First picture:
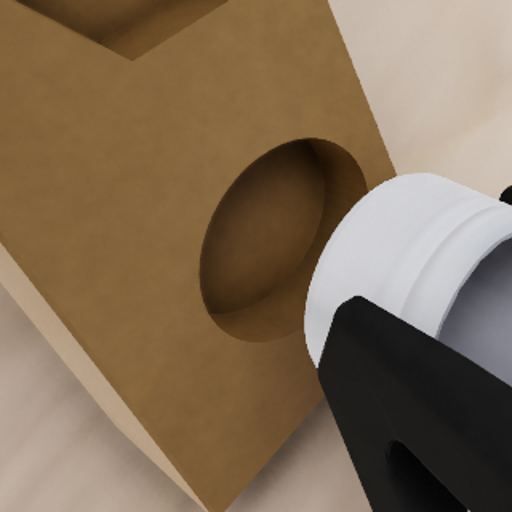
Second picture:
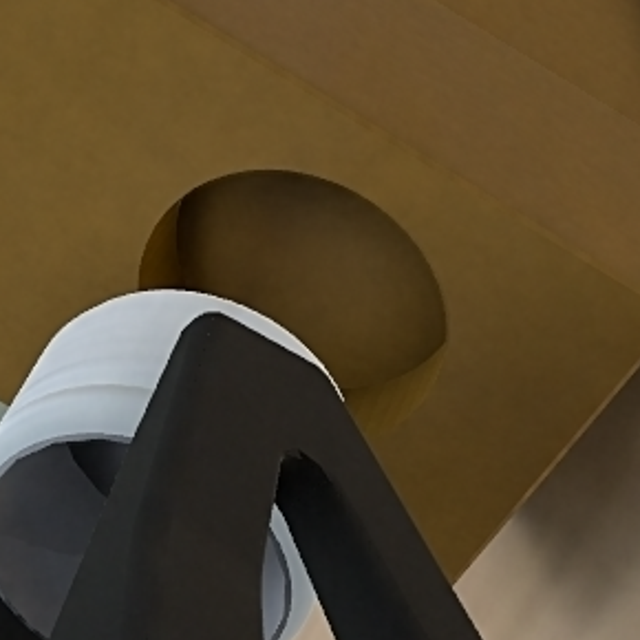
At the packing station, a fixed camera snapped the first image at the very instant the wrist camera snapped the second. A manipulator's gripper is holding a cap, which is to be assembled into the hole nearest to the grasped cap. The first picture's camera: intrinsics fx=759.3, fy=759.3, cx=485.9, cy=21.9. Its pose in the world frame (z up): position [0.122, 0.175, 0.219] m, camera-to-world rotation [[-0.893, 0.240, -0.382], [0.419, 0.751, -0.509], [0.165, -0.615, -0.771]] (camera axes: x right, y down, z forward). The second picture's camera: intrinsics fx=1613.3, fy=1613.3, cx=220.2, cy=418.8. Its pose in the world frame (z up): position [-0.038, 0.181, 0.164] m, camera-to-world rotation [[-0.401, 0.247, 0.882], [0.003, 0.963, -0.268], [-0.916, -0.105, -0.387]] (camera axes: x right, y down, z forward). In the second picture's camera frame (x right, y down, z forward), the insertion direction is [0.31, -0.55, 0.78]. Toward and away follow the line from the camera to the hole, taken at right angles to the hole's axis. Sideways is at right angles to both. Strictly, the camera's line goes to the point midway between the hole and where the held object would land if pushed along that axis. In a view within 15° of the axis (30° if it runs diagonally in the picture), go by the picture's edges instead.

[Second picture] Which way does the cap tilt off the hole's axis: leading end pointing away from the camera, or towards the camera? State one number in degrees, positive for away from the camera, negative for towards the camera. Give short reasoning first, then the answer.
If it were straight, the cap would be seen about 39° from end-on
It's seen about 40° from end-on
Its tail end leans 40 - 39 = 1° away from the camera, so its leading end points towards the camera
Final answer: -1
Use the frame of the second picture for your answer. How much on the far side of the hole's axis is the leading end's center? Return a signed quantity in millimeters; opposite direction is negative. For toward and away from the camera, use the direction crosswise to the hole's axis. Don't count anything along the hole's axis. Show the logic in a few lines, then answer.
The second picture: leading end at [198, 421], hole at [288, 316]
The first picture: leading end at [384, 273], hole at [293, 238]
Let g be the gap along the axis, d the offset away from the second picture's camera, and s the offset to the right in the second picture
s ≈ -2.8 mm
In the second picture it looks 13.2 mm out along the axis: 0.57 g + 0.82 d + 0.01 s = 13.2
In the first picture it looks 14.4 mm out along the axis: 0.69 g - 0.3 d + 0.66 s = 14.4
Solving: g = 23.5 mm, d = -0.2 mm
Final answer: -0.2
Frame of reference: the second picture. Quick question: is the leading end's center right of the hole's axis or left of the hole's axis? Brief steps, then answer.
Leading end at [198, 421], hole at [288, 316]
Gap along the axis ≈ 23.6 mm
Pushed straight in, it lands at [266, 303]
Its miss has a component of 25.3 px left
Scale that way ≈ 9.16 px/mm
Offset = 25.3 / 9.16 = 2.8 mm
Final answer: Left
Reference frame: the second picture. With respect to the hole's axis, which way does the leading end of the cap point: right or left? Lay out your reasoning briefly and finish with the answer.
Leading end at [198, 421]
10 mm back along its center line: [168, 484]
If it were straight, that would be at [164, 480]
The difference has a component of 6.0 px right
At about 10.76 px/mm, that's 6.0 / 10.76 = 0.6 mm
Its tail end leans asin(0.6 / 10) = 3° that way, so its leading end points left
Final answer: Left
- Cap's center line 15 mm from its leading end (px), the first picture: [460, 314]
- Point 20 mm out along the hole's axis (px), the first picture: [373, 277]
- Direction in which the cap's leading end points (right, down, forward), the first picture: [-0.78, -0.18, 0.60]
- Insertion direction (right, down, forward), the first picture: [-0.78, -0.13, 0.61]
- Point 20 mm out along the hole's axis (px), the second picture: [233, 416]
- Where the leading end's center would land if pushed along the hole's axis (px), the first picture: [287, 227]
